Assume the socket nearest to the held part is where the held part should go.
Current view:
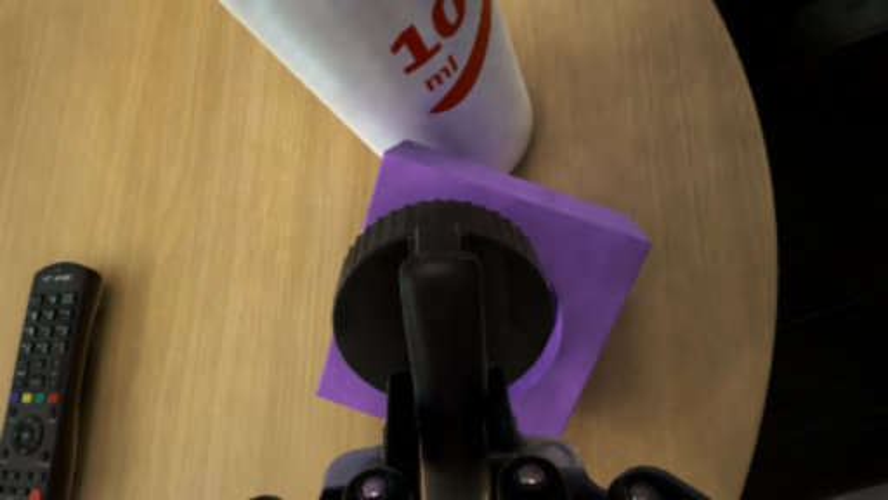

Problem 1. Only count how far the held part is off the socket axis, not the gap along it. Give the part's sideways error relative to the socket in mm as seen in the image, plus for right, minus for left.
-12.9 mm
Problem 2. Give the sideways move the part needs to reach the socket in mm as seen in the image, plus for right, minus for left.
+12.9 mm
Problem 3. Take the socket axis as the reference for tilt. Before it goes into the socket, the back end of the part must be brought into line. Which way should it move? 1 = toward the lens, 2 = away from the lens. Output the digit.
1
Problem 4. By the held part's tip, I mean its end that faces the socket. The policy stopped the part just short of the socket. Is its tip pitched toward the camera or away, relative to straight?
Its tip is pitched toward the camera.
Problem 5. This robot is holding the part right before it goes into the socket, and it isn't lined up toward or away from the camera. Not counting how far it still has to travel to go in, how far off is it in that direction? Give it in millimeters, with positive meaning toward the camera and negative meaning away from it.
+19.6 mm
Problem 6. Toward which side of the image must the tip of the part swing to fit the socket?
Right
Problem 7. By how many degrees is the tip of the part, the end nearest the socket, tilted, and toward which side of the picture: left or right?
12° to the left
